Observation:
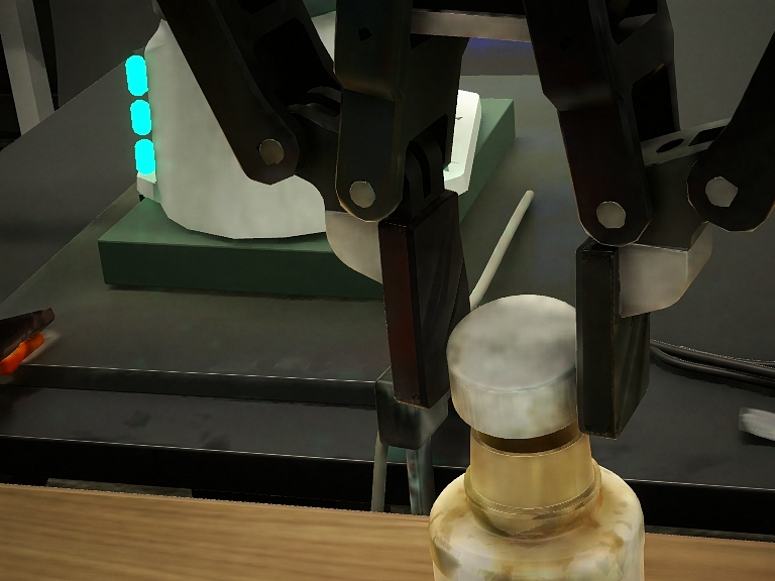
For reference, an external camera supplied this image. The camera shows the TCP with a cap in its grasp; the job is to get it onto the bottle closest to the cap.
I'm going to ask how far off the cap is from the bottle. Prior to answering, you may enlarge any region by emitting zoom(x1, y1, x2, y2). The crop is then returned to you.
zoom(410, 280, 670, 540)
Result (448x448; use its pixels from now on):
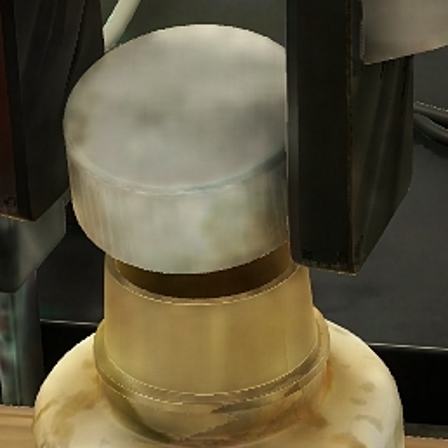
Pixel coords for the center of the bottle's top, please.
(204, 250)
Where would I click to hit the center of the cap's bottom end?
(199, 184)
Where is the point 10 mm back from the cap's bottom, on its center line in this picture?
(187, 116)
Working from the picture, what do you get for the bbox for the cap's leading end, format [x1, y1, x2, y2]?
[73, 98, 328, 276]
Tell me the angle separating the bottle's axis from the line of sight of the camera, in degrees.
60.0°
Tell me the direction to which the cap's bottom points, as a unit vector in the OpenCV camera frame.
[0.18, 0.76, 0.62]
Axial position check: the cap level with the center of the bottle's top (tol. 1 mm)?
No
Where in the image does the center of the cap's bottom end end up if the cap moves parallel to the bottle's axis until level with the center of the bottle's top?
(204, 258)
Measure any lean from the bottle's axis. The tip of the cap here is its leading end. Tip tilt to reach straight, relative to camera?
14.6° toward the camera.
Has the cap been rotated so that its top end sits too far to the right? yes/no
no
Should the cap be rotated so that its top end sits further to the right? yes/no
yes
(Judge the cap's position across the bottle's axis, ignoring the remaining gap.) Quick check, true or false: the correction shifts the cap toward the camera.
False
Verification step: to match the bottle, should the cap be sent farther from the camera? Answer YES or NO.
YES
